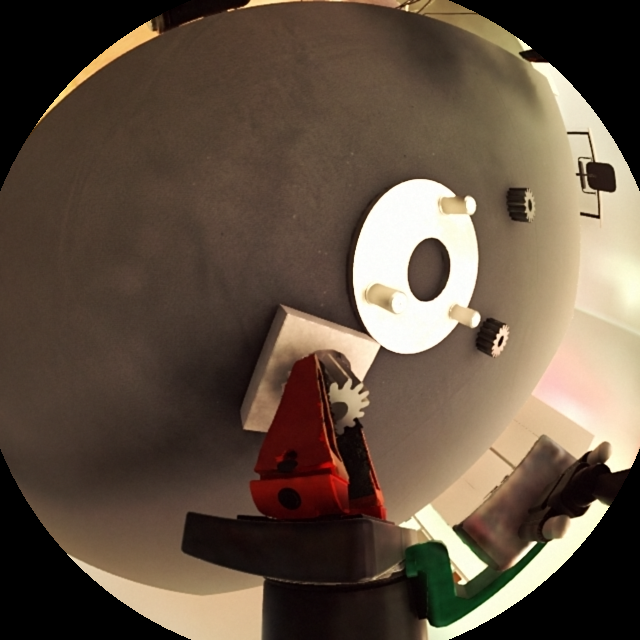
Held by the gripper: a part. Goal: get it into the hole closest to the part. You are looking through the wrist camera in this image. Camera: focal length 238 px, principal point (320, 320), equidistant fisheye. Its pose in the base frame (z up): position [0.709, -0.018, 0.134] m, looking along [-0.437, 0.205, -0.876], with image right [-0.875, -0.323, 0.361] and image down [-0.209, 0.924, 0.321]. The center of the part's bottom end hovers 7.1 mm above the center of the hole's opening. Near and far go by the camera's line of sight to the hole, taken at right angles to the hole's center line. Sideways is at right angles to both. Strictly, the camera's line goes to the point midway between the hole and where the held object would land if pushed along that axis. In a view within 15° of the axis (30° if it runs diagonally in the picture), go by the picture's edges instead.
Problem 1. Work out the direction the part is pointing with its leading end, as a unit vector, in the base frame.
[0.05, -0.05, -1.00]
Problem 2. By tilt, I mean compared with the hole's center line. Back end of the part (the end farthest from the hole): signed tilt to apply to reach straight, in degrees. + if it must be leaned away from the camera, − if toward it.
-4°
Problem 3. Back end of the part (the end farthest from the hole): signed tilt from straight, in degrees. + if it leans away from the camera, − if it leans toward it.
4°
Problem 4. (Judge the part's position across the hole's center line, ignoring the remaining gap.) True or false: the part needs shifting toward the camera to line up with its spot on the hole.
False
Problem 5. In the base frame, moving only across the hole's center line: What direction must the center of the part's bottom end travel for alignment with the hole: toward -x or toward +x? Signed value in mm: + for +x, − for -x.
-6.8
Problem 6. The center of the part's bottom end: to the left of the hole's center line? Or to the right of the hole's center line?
Left
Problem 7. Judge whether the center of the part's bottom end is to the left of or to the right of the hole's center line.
Left
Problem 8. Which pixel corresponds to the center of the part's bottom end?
(315, 384)
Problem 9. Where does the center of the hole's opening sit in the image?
(320, 380)
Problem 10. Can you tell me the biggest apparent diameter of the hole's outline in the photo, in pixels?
69
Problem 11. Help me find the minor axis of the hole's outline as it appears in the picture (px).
53
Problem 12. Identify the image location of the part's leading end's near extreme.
(299, 360)
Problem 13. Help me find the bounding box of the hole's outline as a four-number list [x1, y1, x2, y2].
[287, 349, 351, 407]
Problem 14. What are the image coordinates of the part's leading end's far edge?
(328, 403)
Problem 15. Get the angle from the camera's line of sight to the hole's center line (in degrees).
40
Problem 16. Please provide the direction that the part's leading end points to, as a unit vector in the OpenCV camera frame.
[-0.39, -0.38, 0.84]
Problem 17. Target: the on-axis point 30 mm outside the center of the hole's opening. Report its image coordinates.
(341, 409)
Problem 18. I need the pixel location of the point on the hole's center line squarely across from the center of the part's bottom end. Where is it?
(325, 386)
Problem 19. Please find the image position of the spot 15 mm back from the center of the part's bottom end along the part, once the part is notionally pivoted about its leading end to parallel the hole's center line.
(325, 399)
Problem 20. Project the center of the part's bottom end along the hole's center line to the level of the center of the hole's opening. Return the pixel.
(311, 378)
